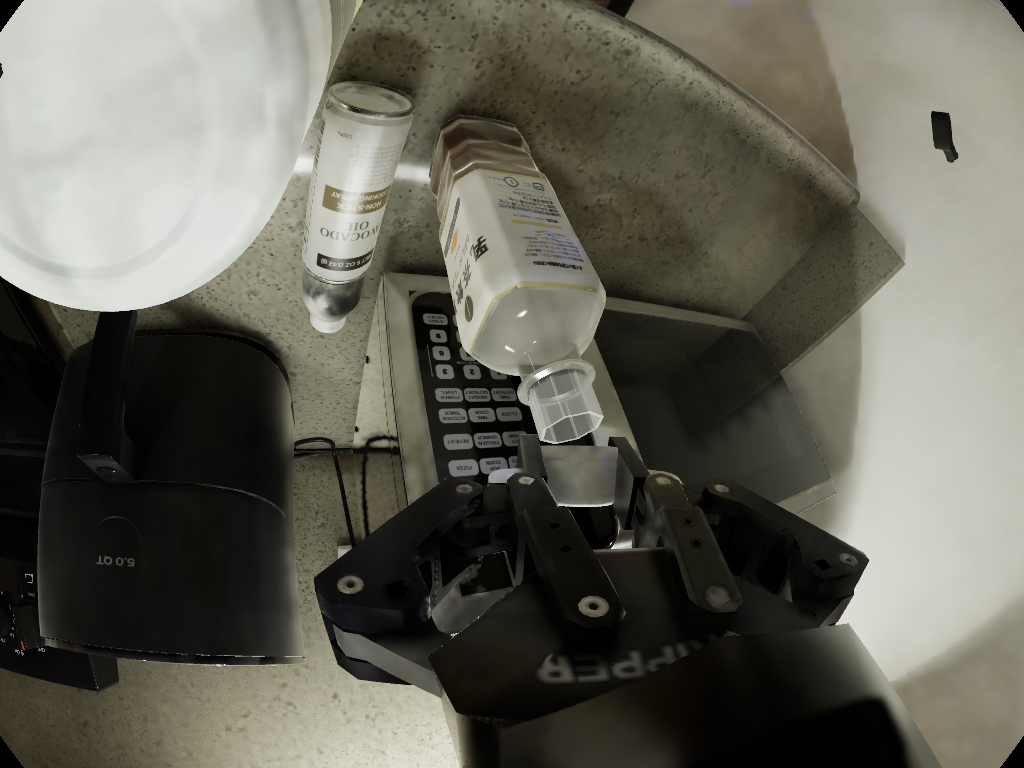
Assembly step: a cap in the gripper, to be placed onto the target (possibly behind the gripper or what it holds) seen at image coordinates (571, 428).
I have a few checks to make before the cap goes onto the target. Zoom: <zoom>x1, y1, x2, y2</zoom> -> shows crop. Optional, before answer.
<zoom>460, 390, 620, 550</zoom>
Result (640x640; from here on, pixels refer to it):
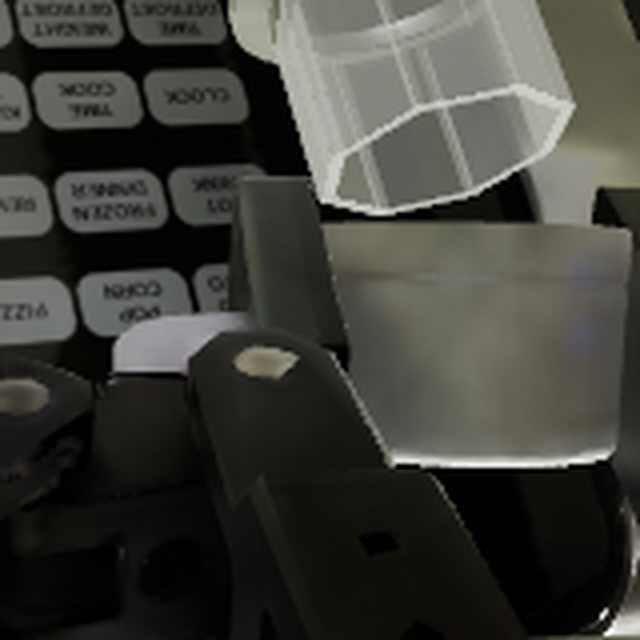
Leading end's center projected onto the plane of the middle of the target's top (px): (443, 158)

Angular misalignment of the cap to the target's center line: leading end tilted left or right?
Right

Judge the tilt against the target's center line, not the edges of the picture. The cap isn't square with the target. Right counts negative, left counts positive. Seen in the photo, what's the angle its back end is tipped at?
20°
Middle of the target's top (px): (447, 155)
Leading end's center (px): (466, 228)

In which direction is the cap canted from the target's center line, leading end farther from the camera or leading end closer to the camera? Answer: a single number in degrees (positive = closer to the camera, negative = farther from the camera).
+16

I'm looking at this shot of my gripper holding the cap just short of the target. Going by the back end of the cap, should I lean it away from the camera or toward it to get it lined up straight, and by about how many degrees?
Toward the camera, 16°
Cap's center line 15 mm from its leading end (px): (462, 385)
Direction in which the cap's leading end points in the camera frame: [0.04, -0.98, 0.18]

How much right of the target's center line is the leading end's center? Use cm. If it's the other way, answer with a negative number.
-0.04

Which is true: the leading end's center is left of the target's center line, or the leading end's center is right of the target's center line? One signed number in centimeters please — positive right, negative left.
-0.04
